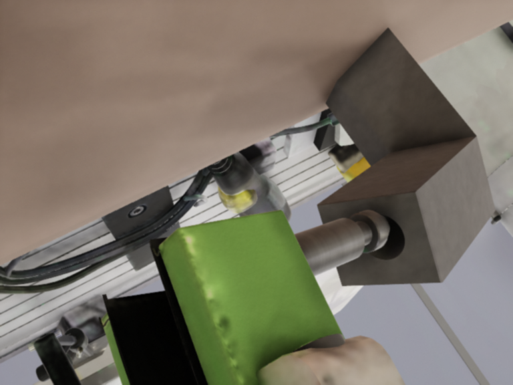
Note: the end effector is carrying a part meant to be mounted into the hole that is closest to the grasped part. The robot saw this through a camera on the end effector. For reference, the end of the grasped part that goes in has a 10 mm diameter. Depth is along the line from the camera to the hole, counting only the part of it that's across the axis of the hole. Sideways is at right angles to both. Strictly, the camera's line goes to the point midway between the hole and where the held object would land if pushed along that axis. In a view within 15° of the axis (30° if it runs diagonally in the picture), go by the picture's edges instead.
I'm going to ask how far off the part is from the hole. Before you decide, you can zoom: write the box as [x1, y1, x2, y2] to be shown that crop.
[250, 130, 440, 320]
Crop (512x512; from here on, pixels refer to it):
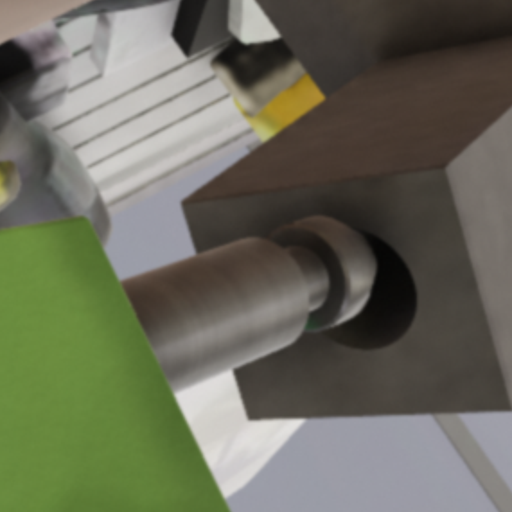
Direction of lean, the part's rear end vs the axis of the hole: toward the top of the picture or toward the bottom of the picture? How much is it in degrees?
Up, 12.3 deg
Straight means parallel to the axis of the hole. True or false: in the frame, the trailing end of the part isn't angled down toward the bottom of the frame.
True
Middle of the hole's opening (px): (353, 288)
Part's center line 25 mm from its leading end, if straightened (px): (222, 375)
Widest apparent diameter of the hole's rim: 136 px
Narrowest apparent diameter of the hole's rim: 110 px
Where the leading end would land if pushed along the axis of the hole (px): (356, 253)
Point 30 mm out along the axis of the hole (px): (201, 433)
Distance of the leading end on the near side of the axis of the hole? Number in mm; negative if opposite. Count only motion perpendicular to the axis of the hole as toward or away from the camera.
+3
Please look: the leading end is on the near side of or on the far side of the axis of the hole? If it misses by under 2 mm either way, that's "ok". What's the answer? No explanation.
Near side
